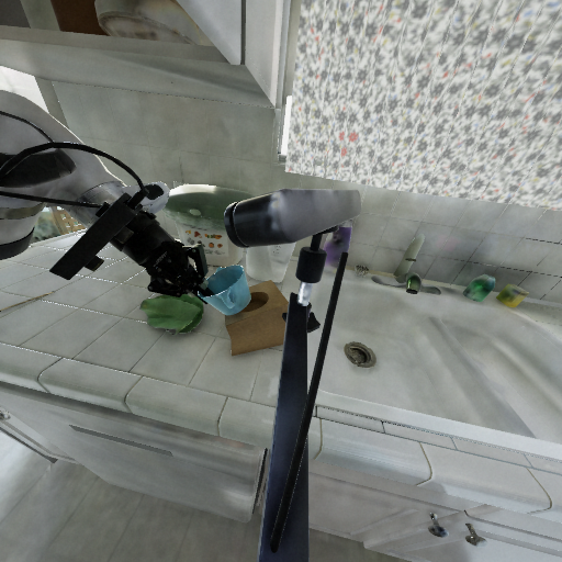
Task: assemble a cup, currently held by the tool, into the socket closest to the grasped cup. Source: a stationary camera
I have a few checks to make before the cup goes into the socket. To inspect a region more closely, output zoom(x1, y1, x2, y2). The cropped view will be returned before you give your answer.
zoom(170, 230, 280, 340)
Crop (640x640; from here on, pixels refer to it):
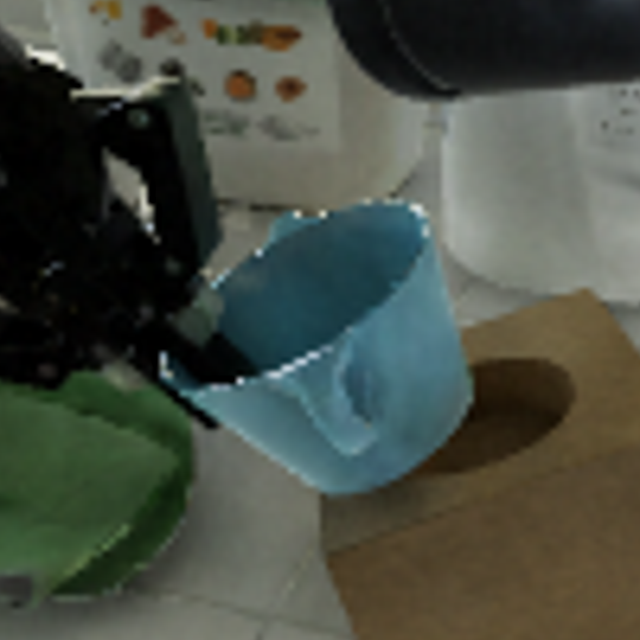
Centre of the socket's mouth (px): (471, 412)
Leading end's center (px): (390, 425)
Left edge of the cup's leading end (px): (307, 472)
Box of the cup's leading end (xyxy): [307, 361, 474, 496]
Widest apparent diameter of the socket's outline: 218 px
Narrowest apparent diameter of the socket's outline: 102 px
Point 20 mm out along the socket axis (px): (456, 366)
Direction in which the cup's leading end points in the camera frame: [0.37, 0.76, 0.54]
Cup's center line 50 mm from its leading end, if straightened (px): (344, 302)
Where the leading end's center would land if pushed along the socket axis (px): (398, 447)

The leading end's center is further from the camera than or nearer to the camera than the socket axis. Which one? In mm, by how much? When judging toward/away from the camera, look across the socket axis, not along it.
Hard to tell from this view: probably between 12.0 mm nearer and 10.0 mm further. A closer look or another angle would help.

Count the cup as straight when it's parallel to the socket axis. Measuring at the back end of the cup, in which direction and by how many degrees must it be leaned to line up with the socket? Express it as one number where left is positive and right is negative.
-12°

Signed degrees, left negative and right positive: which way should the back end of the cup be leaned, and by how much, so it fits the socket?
+12°

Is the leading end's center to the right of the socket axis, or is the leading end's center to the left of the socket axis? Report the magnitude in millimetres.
Hard to tell from this view: probably between 37.0 mm left and 26.0 mm left. A closer look or another angle would help.

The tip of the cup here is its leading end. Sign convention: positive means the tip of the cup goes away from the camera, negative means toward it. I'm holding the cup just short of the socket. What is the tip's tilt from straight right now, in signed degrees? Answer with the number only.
6

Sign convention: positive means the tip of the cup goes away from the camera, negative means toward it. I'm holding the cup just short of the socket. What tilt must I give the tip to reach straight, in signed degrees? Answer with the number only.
-6
